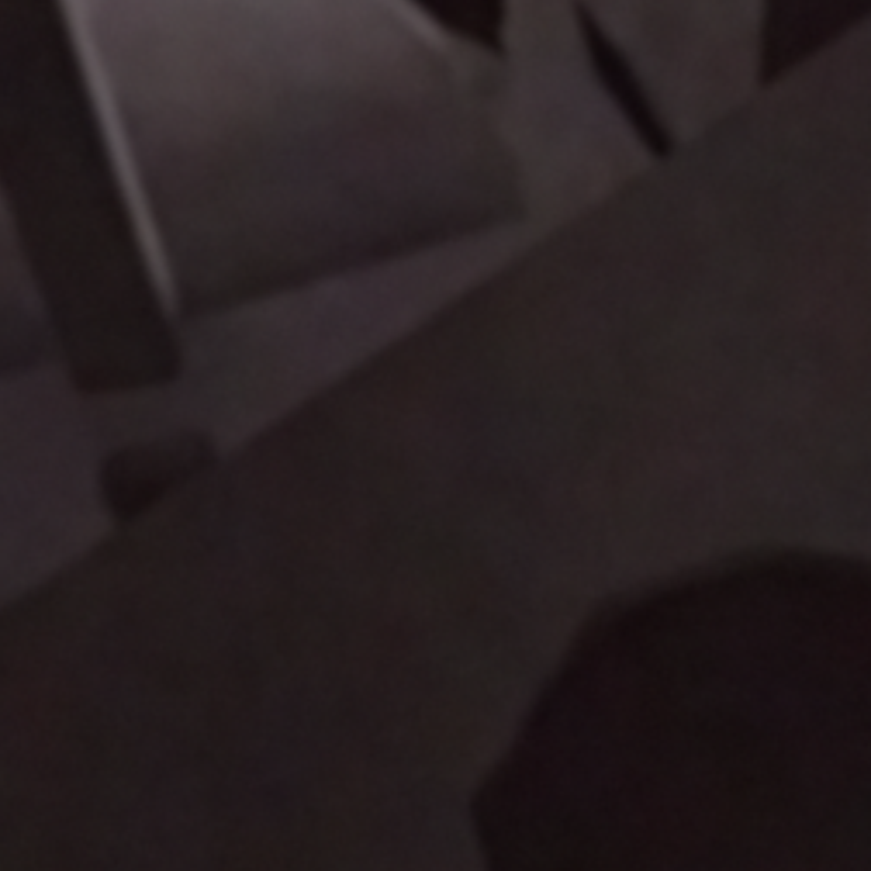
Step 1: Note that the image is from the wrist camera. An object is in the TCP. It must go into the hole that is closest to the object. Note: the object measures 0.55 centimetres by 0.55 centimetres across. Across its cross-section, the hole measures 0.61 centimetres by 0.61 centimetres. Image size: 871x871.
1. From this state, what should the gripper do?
Twist the object 7.9° anticlockwise, as seen from its tail end. Then guide it straight in.
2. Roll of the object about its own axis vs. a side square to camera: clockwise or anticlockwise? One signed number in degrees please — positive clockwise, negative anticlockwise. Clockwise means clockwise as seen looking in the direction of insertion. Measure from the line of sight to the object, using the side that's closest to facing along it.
11.3
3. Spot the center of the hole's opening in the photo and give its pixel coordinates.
[164, 490]
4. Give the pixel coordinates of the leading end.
[127, 354]
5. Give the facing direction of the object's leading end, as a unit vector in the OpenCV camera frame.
[0.19, 0.61, 0.77]
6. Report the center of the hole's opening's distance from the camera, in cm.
19.1 cm
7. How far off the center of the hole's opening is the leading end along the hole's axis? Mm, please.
13.3 mm
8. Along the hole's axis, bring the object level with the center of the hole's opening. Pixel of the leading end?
[173, 488]
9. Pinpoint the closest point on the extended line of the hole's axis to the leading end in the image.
[117, 356]
